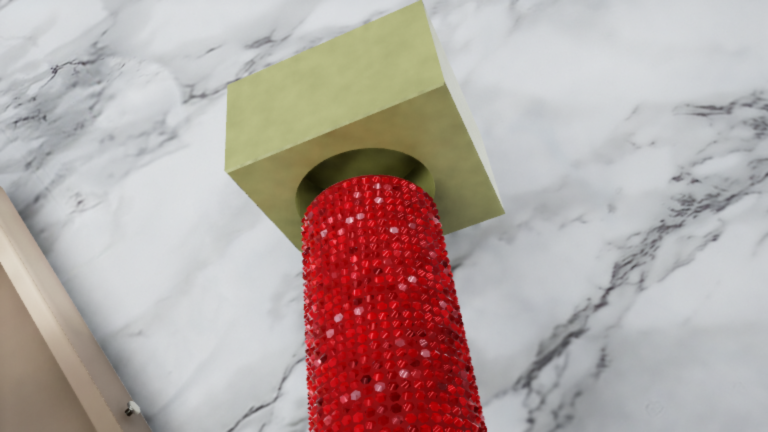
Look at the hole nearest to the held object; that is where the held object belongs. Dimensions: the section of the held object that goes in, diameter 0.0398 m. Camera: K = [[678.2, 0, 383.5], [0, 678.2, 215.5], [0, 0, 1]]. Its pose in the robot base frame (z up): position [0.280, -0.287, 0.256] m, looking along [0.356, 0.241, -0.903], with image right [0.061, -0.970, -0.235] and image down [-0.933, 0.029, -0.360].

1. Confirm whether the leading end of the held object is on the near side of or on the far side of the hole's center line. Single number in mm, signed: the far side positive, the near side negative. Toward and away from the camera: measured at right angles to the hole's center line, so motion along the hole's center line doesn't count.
+2.2
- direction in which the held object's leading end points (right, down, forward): [-0.11, -0.76, 0.64]

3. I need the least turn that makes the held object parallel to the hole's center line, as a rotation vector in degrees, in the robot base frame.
[0, -1, 0]
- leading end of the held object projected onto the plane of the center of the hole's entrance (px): (367, 203)
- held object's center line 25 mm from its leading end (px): (378, 289)
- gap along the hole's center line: 5.4 mm

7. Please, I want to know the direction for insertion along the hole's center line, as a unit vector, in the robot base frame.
[0.93, 0.25, -0.27]
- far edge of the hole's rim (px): (372, 240)

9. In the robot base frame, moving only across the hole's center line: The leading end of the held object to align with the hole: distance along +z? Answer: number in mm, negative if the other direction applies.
+2.1

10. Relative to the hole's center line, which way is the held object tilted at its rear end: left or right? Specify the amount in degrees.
left, 1°

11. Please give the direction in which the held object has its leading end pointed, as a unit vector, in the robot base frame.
[0.93, 0.24, -0.28]

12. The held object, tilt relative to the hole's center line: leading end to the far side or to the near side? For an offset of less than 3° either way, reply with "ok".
ok
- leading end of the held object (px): (369, 217)
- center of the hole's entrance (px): (365, 198)
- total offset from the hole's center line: 2.2 mm
